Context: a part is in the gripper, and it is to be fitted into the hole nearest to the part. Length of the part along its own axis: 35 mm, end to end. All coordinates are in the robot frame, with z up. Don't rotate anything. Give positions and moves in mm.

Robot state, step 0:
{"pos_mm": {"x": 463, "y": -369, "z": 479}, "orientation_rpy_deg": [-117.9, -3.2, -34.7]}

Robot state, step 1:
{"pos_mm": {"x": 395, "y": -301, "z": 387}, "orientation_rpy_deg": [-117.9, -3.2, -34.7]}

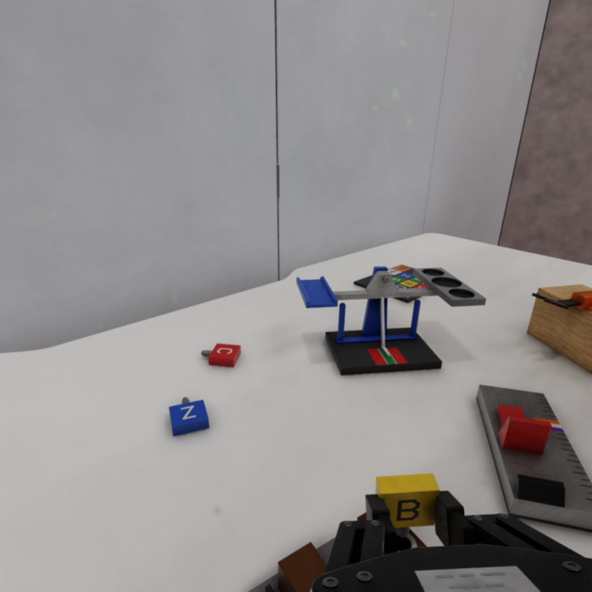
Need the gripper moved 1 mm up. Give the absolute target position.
{"x": 395, "y": -301, "z": 388}

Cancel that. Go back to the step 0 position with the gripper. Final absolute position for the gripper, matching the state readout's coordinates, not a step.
{"x": 463, "y": -369, "z": 479}

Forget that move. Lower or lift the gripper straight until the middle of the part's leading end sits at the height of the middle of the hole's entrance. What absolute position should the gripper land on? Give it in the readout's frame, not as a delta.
{"x": 395, "y": -301, "z": 385}
